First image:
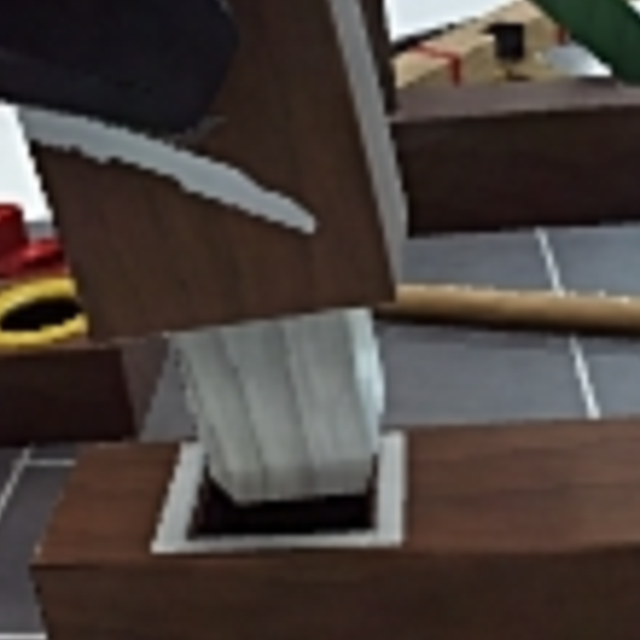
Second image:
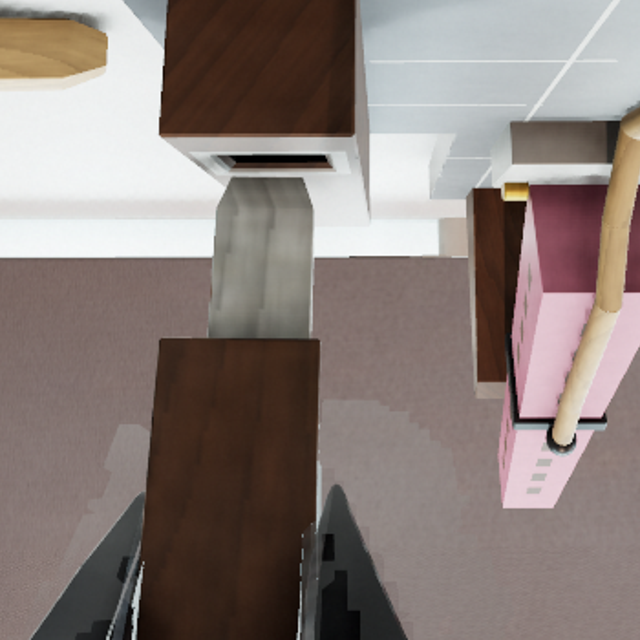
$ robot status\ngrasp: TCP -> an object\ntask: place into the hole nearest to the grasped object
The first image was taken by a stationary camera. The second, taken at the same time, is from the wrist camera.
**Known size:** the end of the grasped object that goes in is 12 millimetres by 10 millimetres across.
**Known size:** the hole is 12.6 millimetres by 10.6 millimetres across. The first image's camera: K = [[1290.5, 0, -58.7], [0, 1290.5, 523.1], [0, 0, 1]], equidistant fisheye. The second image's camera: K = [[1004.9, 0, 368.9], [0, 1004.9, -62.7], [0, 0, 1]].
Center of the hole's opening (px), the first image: (284, 490)
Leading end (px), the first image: (307, 469)
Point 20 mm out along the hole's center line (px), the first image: (249, 238)
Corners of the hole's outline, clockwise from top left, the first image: (207, 456), (374, 447), (370, 528), (186, 535)
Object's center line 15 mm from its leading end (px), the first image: (263, 283)
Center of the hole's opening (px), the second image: (276, 163)
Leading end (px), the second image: (269, 186)
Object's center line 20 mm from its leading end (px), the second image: (259, 388)
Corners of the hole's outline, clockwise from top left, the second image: (213, 155), (325, 154), (331, 171), (232, 172)
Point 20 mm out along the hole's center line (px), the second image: (270, 365)
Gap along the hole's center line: 2.1 mm
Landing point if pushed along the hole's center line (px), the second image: (270, 166)
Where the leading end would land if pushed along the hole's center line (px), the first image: (310, 494)

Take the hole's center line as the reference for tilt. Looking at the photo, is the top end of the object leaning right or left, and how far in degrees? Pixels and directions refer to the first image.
Left, 5°

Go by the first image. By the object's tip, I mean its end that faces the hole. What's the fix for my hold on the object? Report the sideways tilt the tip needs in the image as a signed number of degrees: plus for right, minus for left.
-5°

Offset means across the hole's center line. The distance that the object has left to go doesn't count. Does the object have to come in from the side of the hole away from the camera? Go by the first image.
No

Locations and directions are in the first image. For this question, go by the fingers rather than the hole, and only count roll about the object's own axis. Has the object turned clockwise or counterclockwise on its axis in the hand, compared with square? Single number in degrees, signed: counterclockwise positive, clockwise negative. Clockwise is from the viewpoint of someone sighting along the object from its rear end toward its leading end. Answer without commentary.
-1

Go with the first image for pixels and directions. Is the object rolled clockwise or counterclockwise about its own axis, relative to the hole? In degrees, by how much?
Clockwise, 3°

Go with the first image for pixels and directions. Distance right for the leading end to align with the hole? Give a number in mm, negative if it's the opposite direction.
-1.9

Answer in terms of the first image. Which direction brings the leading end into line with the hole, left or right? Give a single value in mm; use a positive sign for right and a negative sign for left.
-1.9

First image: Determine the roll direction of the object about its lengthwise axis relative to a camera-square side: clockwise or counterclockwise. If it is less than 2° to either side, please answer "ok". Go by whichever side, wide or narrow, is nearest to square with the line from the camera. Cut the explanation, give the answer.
Clockwise
